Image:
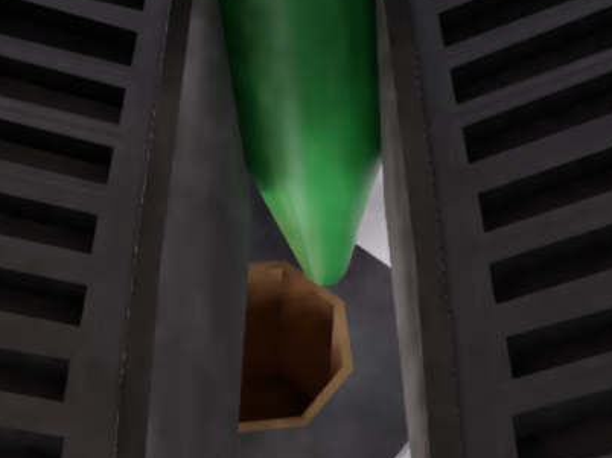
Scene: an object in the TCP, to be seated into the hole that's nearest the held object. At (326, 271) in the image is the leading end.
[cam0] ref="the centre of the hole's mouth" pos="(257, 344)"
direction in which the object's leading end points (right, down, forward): [0.07, 0.60, 0.80]
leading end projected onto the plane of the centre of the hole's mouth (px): (324, 294)
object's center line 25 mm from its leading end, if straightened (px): (336, 87)
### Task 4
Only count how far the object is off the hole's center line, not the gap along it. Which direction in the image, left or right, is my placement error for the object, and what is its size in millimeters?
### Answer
Right, 5.1 mm
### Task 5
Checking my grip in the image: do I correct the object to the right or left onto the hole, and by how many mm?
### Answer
Left, 5.1 mm
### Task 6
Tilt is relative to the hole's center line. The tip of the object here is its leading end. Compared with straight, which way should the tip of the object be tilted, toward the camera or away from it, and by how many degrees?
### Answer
Away from the camera, 6.0°
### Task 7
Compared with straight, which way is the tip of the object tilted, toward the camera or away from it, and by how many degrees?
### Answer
Toward the camera, 6.0°
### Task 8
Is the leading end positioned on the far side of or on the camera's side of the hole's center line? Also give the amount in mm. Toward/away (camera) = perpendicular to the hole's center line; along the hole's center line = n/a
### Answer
far side, 4.3 mm
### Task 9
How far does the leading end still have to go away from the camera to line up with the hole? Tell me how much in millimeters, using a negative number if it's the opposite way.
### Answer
-4.3
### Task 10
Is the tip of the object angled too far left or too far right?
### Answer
Too far right
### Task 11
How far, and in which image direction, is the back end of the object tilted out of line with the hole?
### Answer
4.5° to the left
